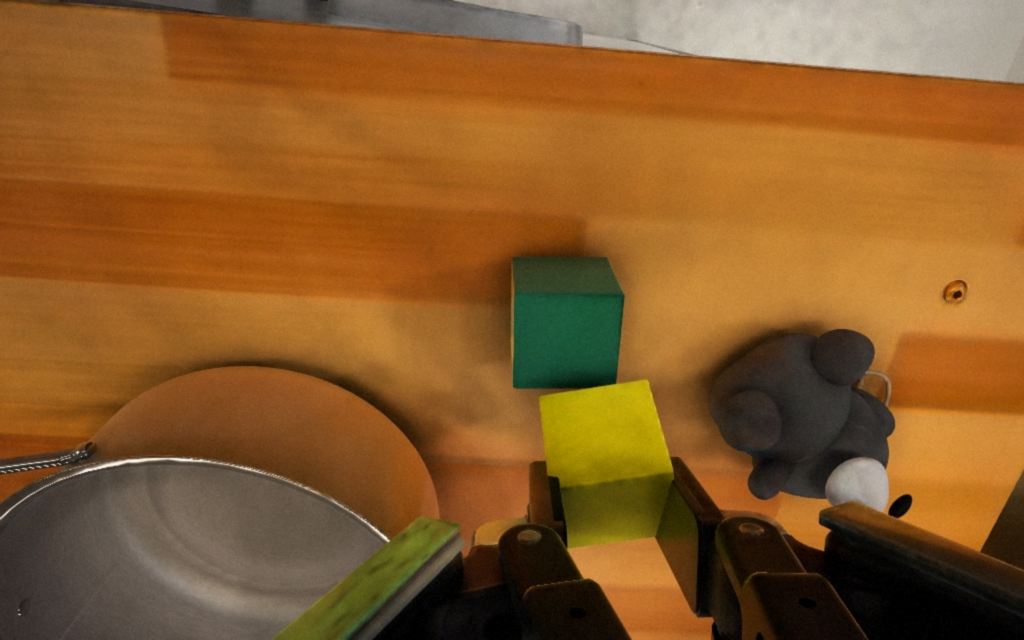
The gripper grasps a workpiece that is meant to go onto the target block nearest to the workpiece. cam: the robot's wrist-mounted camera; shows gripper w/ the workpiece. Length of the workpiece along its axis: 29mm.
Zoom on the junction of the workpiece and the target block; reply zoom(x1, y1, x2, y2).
zoom(330, 250, 720, 640)
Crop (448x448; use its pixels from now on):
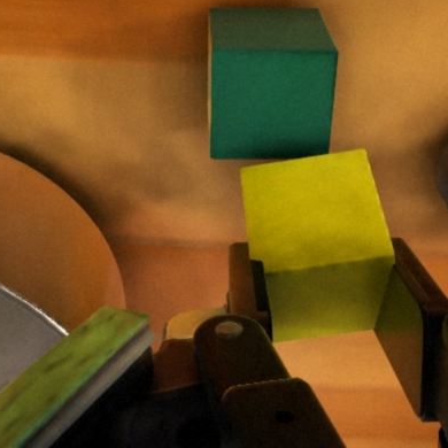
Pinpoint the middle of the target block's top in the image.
(272,107)
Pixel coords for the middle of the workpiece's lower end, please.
(306,195)
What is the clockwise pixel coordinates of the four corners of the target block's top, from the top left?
(211,50), (340,50), (329,160), (209,161)
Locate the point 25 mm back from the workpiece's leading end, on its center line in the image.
(324,285)
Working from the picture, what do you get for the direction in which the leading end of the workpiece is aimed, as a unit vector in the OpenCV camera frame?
[-0.05, -0.67, 0.74]
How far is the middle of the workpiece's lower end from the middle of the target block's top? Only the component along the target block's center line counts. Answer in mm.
6 mm
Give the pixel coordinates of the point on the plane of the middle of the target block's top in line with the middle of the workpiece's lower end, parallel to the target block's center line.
(303,182)
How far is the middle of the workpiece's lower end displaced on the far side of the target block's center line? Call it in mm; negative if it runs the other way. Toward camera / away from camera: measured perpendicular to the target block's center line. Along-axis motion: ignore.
23
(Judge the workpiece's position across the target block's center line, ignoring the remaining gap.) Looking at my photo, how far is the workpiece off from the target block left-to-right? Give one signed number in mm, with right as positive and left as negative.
+3 mm
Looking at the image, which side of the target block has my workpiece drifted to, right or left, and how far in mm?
Right, 3 mm
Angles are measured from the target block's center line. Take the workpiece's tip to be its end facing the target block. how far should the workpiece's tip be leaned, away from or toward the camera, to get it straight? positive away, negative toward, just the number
+16°
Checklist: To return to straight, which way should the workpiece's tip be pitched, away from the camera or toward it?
The tip should be pitched 16° away from the camera.
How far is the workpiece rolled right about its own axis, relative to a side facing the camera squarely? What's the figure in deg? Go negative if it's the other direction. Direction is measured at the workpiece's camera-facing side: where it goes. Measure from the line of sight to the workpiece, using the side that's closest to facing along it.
2
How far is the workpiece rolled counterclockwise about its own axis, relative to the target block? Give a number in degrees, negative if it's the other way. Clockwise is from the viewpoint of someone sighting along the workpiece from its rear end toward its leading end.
11
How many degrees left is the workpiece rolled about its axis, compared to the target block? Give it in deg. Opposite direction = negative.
11
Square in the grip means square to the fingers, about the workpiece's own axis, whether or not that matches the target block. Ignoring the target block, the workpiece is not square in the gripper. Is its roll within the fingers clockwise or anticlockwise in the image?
Anticlockwise
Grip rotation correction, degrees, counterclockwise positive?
-10°
